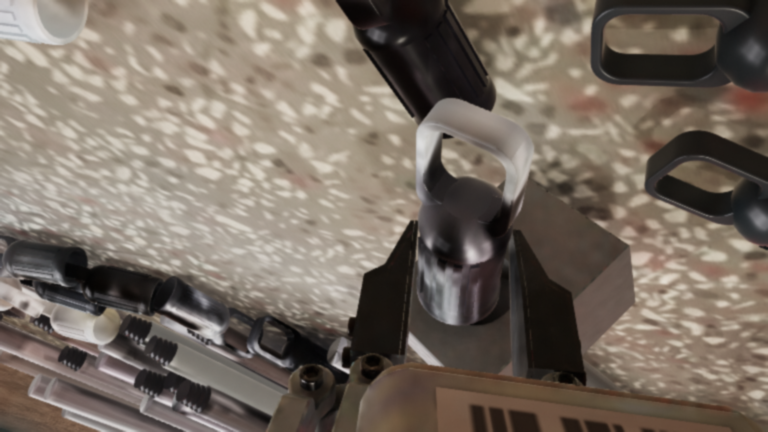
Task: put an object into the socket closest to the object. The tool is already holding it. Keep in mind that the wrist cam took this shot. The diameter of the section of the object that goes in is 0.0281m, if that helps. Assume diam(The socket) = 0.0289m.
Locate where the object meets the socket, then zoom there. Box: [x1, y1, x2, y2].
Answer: [180, 20, 580, 420]
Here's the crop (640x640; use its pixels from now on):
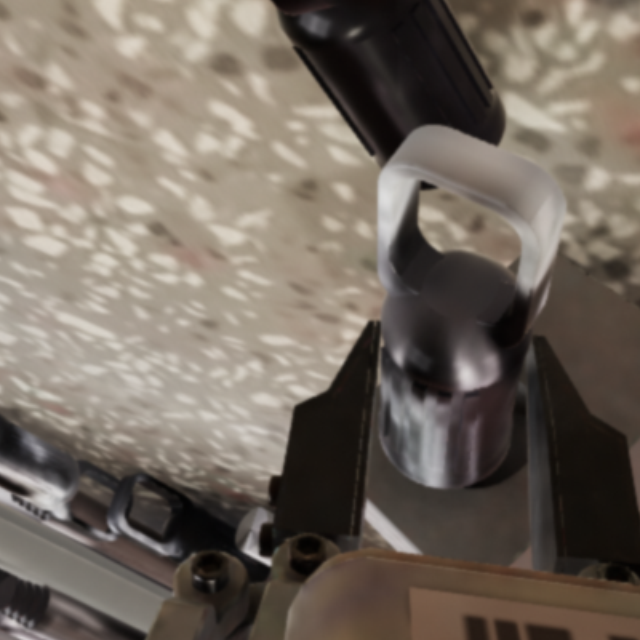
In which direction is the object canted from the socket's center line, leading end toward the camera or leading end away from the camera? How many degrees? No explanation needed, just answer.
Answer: Away, 6°
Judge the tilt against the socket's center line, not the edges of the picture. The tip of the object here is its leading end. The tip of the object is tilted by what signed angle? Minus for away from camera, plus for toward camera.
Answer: -6°
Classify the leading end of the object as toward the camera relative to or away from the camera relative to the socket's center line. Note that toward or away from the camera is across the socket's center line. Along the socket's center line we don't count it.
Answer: Toward
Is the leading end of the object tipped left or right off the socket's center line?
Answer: Left
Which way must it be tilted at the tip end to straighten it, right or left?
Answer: right
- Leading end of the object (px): [444, 430]
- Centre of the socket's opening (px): [477, 428]
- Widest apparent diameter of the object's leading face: 132 px
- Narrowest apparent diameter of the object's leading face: 114 px
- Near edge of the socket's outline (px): [505, 481]
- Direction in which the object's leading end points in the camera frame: [0.03, 0.58, 0.82]
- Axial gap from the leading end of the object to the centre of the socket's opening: 13.6 mm
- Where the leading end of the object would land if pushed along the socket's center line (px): [459, 459]
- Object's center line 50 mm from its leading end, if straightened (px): [373, 296]
